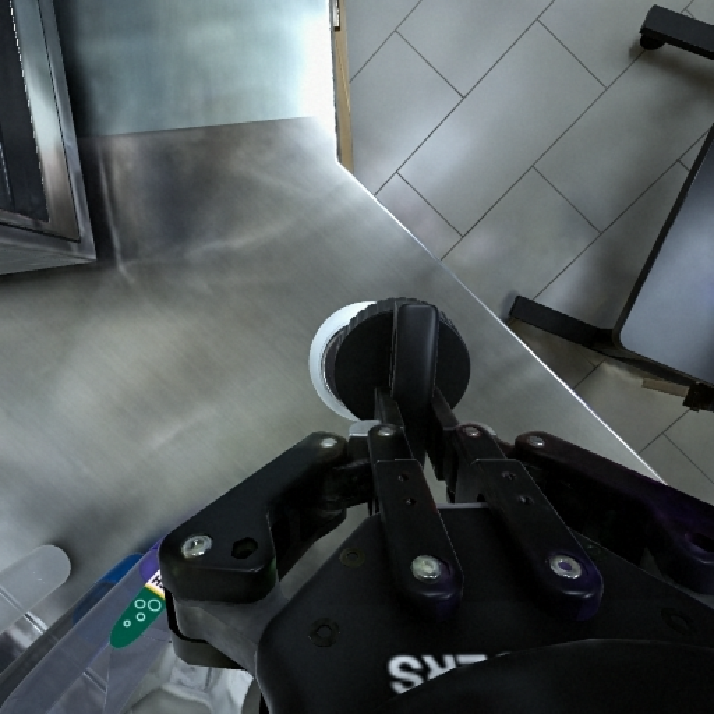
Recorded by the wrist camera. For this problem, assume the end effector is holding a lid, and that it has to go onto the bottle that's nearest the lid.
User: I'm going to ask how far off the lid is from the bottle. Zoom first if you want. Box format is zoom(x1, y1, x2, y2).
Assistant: zoom(250, 190, 530, 470)
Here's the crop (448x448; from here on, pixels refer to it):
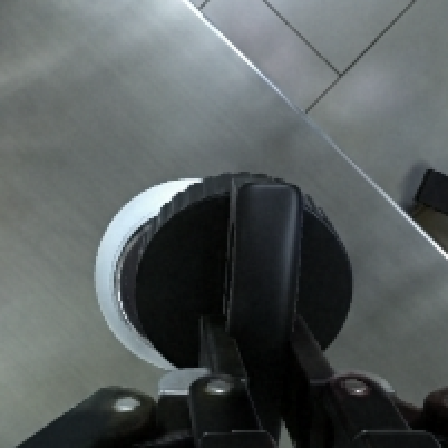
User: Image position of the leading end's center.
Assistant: [238, 269]
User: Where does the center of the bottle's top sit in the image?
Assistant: [186, 287]
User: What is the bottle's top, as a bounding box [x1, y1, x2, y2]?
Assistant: [113, 213, 259, 358]
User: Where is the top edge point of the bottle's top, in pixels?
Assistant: [186, 213]
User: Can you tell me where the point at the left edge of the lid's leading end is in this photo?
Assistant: [137, 270]
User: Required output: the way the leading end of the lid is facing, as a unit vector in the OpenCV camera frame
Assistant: [0.02, -0.40, 0.91]
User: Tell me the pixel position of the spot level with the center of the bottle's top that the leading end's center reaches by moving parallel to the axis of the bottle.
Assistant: [235, 259]
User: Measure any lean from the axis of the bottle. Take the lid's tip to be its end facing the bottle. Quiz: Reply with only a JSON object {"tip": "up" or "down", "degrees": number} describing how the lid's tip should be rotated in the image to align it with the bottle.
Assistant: {"tip": "down", "degrees": 18}
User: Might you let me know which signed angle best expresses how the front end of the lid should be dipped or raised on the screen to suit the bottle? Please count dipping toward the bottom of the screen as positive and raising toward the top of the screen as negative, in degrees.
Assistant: +18°
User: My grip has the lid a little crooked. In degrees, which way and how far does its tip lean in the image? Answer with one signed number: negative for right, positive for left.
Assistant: 3°
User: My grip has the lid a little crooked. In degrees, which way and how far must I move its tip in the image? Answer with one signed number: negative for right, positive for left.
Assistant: -3°
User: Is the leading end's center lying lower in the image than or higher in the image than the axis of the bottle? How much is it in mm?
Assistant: higher, 11.3 mm
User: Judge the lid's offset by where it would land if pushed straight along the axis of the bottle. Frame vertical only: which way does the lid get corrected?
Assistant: Toward the bottom
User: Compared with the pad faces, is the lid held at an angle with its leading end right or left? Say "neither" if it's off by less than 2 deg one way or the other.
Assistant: right
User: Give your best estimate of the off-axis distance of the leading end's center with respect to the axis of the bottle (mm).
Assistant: 22.6 mm
